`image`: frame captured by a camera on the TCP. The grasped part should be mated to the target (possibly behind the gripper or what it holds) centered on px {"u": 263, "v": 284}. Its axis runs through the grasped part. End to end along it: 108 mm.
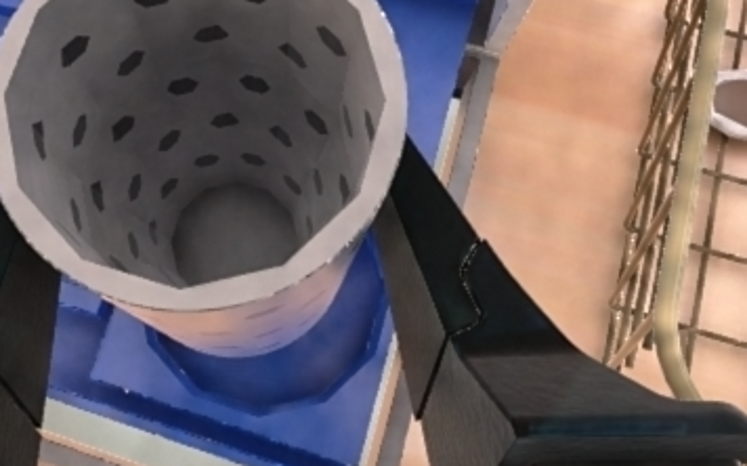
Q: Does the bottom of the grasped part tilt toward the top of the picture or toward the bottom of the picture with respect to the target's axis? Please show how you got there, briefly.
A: Bottom at [235, 246]
50 mm back along its center line: [221, 200]
If it were straight, that would be at [224, 189]
The difference has a component of 11.3 px toward the bottom of the picture
At about 4.64 px/mm, that's 11.3 / 4.64 = 2.4 mm
Its top leans asin(2.4 / 50) = 3° that way, so its bottom points toward the top of the picture
Answer: Up
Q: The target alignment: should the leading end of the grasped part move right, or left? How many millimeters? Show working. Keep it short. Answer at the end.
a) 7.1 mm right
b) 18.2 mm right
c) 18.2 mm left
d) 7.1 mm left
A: Bottom at [235, 246], target at [263, 284]
Gap along the axis ≈ 3.5 mm
Pushed straight in, it lands at [236, 249]
Its miss has a component of 26.4 px left
Scale that way ≈ 3.74 px/mm
Offset = 26.4 / 3.74 = 7.1 mm
Answer: a
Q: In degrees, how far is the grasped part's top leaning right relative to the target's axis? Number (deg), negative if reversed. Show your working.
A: Bottom at [235, 246]
50 mm back along its center line: [221, 200]
If it were straight, that would be at [224, 189]
The difference has a component of 2.7 px left
At about 4.85 px/mm, that's 2.7 / 4.85 = 0.6 mm
Its top leans asin(0.6 / 50) = 1° that way, so its bottom points right
Answer: -1
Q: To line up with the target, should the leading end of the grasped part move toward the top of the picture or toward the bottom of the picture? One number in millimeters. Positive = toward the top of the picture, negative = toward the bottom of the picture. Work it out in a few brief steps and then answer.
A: Bottom at [235, 246], target at [263, 284]
Gap along the axis ≈ 3.5 mm
Pushed straight in, it lands at [236, 249]
Its miss has a component of 35.8 px toward the top of the picture
Scale that way ≈ 3.67 px/mm
Offset = 35.8 / 3.67 = 9.8 mm
Answer: -9.8
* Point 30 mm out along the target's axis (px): [261, 259]
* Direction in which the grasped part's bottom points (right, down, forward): [0.08, 0.26, 0.96]
